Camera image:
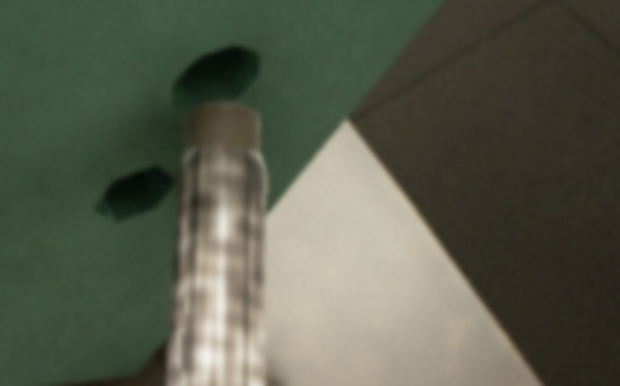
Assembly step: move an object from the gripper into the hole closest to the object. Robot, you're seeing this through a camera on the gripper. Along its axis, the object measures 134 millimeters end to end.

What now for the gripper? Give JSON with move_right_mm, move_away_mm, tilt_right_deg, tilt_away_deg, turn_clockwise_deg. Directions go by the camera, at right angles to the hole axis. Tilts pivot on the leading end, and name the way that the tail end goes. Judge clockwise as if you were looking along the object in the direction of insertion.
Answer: {"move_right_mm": 0.9, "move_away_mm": -1.5, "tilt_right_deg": 28, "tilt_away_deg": -7, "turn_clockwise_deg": 0}

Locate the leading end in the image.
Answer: (222, 109)

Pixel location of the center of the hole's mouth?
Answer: (216, 80)

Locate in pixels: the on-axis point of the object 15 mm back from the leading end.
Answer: (219, 235)

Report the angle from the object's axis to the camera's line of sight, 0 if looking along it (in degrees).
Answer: 68

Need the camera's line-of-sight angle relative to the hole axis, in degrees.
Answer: 57

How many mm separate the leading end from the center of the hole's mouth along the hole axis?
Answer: 2.9 mm

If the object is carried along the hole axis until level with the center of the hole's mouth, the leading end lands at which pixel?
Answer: (212, 90)

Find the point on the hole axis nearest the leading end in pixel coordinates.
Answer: (226, 99)

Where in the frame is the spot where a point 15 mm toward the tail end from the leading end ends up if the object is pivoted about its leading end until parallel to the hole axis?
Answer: (280, 211)

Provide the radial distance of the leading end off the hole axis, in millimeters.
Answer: 1.8
